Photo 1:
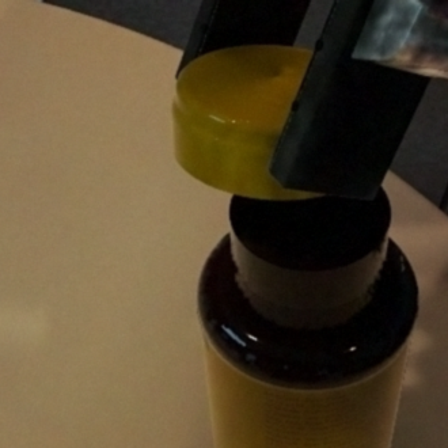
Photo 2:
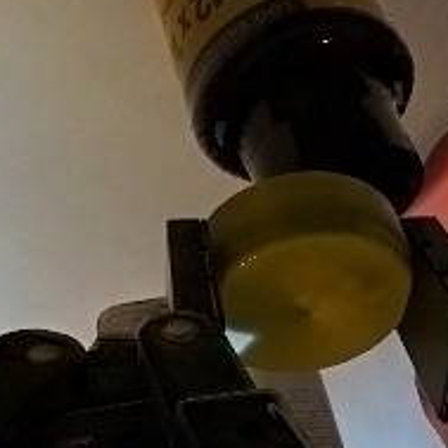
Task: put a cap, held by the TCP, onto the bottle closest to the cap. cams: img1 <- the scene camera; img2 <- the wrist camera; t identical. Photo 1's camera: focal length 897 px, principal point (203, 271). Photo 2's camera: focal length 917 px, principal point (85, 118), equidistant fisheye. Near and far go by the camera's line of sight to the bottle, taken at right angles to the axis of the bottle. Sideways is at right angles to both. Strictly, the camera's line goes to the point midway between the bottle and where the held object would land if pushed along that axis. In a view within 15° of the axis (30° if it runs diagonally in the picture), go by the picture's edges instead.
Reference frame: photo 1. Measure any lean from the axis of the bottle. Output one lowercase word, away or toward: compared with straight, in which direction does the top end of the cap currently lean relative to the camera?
away
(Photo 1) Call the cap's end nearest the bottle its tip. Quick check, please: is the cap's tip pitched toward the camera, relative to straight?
Yes
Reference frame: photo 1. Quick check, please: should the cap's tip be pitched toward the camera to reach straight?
No
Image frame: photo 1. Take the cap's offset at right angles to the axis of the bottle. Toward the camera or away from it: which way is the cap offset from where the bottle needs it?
Away
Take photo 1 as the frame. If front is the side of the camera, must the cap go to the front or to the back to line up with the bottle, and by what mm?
To the front, 10 mm.
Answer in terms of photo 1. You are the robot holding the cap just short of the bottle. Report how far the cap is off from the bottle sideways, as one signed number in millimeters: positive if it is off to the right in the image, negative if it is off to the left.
-8 mm
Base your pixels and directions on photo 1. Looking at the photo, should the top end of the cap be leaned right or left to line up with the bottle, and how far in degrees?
Left, 5.3°
